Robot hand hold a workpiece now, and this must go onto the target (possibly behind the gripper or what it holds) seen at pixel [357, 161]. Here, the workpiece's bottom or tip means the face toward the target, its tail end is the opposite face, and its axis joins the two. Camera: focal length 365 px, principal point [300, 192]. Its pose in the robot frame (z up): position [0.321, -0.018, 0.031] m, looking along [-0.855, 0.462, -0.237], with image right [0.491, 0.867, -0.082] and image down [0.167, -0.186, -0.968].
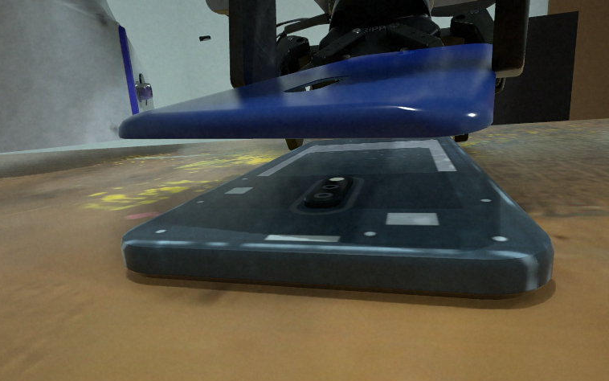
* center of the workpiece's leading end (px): [374, 78]
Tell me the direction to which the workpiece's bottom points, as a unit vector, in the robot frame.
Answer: [-0.10, 0.10, -0.99]
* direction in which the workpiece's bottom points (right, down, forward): [0.12, 0.92, 0.37]
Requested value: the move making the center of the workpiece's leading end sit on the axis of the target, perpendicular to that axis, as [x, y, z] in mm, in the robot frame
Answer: [-1.7, -8.0, 0.0]
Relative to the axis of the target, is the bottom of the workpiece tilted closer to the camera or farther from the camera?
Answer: farther
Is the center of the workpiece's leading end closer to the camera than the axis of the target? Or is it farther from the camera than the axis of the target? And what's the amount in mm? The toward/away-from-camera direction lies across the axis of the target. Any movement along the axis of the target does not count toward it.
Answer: Hard to tell from this view: probably between 1 mm closer and 9 mm farther. A closer look or another angle would help.
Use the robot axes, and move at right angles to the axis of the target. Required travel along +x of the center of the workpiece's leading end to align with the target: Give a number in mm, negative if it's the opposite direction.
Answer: -2
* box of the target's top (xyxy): [90, 132, 584, 261]
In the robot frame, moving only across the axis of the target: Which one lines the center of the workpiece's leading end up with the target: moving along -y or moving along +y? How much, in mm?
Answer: -y, 8 mm
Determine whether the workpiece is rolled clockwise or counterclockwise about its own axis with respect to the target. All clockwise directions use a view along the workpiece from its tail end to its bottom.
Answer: clockwise
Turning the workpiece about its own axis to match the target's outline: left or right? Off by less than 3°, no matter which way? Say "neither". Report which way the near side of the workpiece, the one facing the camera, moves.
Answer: right
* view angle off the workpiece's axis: 84°
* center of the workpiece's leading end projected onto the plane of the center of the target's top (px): [376, 158]
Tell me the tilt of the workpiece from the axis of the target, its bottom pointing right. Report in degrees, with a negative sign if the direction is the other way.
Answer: 1
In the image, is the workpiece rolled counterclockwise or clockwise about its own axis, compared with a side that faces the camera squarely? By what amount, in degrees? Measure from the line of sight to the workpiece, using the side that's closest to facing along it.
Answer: clockwise, 16°
